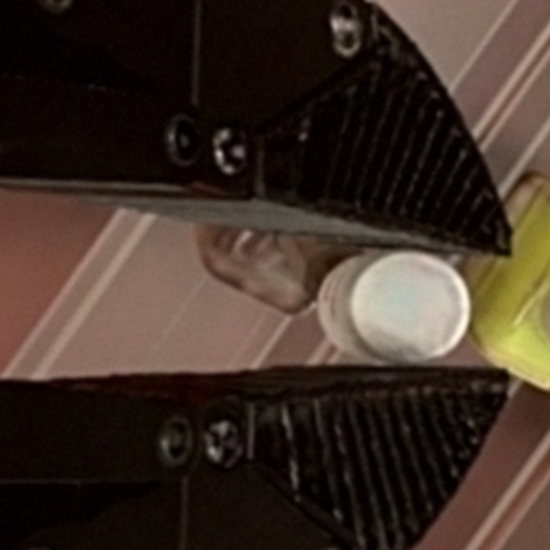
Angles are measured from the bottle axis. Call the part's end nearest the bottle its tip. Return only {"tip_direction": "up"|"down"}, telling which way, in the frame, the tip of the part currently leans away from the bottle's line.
{"tip_direction": "down"}
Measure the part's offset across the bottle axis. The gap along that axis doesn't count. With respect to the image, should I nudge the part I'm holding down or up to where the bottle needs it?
down
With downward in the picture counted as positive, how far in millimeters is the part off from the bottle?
-3.3 mm
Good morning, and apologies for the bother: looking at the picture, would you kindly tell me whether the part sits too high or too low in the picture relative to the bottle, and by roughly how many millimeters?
Too high, by 3.3 mm
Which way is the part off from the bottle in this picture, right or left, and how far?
Right, 1.1 mm
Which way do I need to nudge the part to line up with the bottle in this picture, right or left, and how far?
Left, 1.1 mm
